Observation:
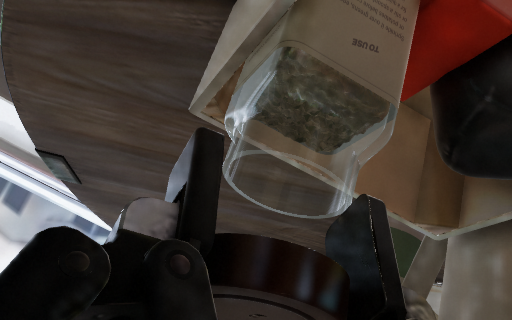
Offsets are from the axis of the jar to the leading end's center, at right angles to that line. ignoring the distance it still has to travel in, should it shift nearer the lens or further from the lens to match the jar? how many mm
further from the lens, 6 mm

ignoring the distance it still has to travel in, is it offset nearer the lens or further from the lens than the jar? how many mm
nearer the lens, 6 mm

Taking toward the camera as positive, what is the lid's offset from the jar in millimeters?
6 mm

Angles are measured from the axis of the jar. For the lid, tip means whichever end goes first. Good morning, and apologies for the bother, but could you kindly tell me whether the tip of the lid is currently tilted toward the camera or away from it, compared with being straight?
Away

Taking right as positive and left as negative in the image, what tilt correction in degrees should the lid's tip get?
6°

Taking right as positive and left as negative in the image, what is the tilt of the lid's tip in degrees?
-6°

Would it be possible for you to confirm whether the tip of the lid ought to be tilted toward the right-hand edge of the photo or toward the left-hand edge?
It ought to be tilted toward the right-hand edge.
